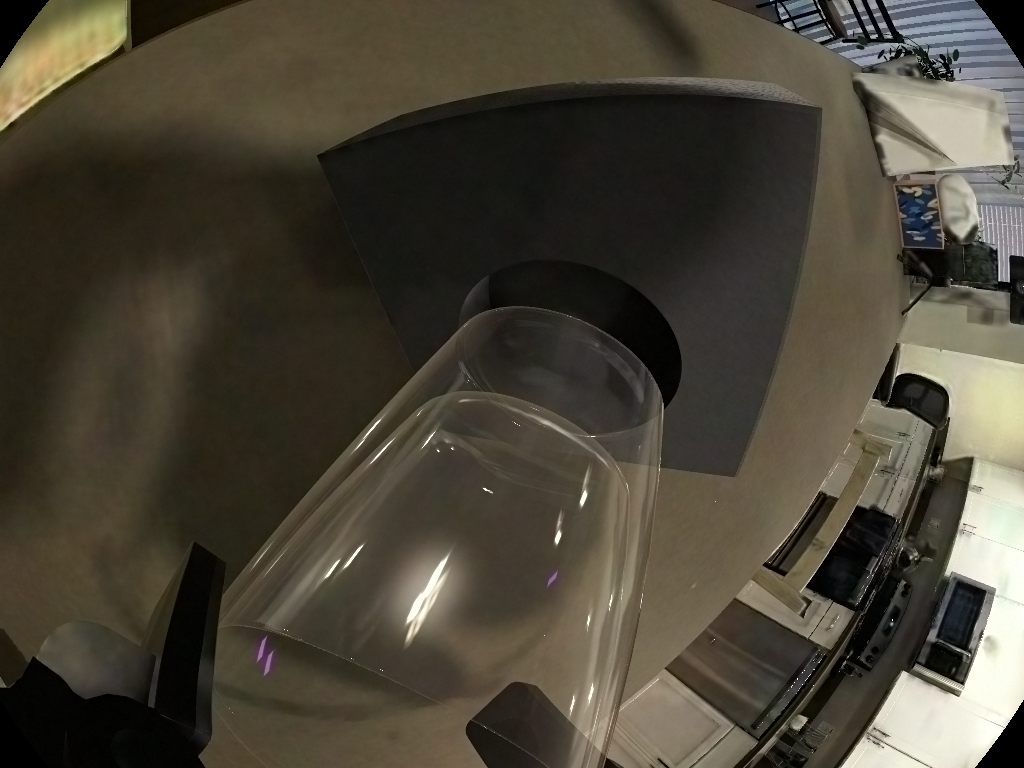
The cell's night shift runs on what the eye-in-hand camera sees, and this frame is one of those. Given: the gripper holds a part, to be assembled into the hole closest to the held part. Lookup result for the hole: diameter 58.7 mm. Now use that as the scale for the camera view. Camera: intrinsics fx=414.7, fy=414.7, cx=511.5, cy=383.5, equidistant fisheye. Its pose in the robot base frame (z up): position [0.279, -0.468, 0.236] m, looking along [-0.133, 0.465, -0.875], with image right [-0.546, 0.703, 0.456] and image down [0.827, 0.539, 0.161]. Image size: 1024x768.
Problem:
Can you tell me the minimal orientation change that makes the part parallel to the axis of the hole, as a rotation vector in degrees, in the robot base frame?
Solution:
[0, -8, -3]
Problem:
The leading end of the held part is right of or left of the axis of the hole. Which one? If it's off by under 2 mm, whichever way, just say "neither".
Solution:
neither
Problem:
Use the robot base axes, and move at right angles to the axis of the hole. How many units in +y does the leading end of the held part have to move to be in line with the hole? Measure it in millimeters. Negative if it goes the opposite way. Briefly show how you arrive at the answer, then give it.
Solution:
Move right ≈ -0.2 mm, along [-0.20, 0.80, 0.57]
Move away from the camera ≈ 3.1 mm, along [0.48, 0.59, -0.65]
y: -0.2 × 0.8 + 3.1 × 0.59 = 1.7 mm
=> 1.7
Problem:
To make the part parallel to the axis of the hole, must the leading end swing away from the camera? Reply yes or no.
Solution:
yes
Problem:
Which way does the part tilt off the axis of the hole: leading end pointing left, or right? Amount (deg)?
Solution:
right, 3°
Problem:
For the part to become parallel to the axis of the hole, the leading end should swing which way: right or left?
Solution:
left
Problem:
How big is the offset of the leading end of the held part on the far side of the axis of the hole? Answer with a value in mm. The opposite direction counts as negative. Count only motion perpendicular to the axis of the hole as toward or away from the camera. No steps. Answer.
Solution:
-3.1
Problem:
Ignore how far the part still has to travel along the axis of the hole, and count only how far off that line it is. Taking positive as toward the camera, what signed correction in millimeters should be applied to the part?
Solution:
-3.1 mm
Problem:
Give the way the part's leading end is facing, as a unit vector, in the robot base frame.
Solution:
[-0.92, 0.10, -0.38]
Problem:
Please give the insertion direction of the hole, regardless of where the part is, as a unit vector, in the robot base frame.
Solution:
[-0.86, 0.14, -0.50]
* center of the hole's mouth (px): (564, 361)
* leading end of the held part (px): (556, 386)
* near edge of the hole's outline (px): (598, 269)
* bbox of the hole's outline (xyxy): [459, 259, 681, 433]
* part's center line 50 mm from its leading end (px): (459, 593)
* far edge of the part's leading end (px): (539, 431)
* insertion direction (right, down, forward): [0.34, -0.71, 0.62]
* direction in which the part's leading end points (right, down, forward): [0.40, -0.77, 0.50]
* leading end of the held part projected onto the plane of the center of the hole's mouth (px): (568, 353)
